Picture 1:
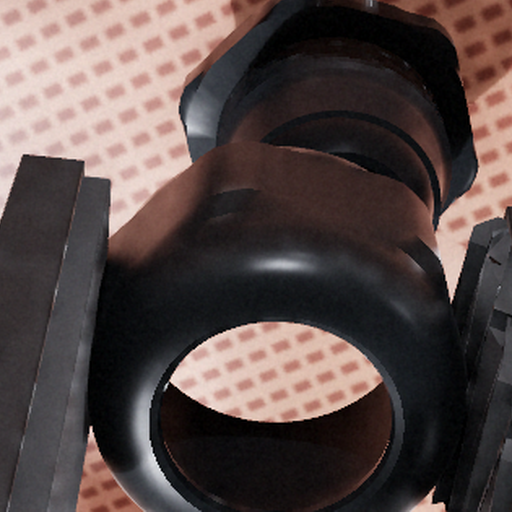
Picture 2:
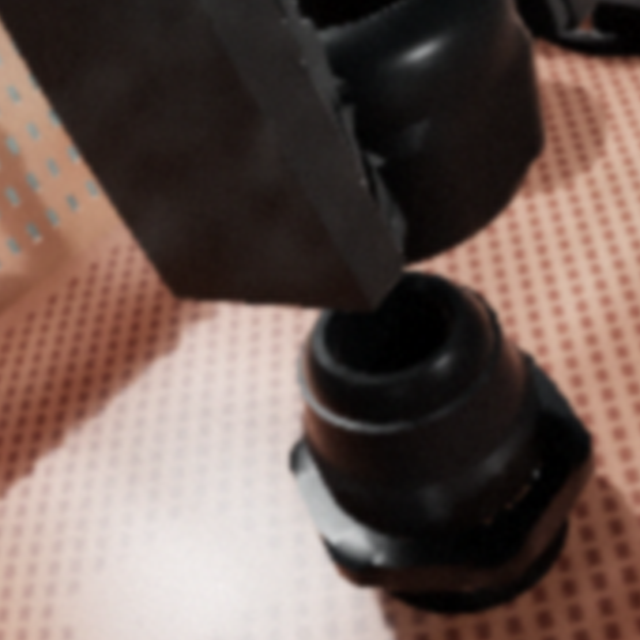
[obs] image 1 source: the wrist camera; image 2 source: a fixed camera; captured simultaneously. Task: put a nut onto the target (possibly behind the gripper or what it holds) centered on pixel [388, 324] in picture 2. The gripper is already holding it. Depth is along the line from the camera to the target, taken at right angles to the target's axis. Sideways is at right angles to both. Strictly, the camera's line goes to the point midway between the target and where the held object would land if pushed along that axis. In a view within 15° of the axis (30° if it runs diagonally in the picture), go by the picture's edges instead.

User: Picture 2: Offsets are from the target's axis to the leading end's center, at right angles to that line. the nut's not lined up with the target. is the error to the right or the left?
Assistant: to the right
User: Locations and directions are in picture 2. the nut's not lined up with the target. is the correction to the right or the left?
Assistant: to the left
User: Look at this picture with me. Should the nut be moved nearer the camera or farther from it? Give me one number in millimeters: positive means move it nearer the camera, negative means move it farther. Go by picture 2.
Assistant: +6 mm
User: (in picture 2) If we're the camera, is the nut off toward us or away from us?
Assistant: away from us
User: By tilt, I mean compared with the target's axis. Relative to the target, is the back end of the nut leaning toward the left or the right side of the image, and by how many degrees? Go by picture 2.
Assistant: Toward the right side, 2 degrees
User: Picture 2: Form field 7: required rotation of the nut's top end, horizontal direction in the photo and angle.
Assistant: Left, 2°
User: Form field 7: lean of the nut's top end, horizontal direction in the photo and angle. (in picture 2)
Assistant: Right, 2°
